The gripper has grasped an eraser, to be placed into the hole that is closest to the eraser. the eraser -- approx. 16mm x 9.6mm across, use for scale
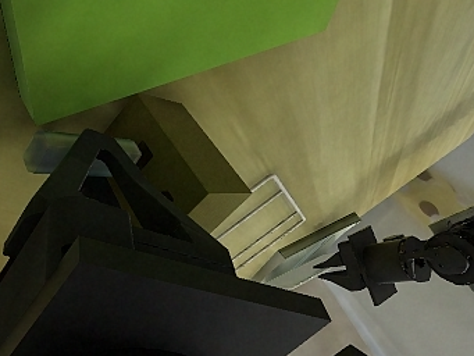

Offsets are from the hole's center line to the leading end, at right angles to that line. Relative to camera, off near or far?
Far
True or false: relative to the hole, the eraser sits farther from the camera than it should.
True
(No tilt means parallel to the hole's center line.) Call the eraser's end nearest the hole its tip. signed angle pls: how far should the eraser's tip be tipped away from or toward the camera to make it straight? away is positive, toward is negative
+10°
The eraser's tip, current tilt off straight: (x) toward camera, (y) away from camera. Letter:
x
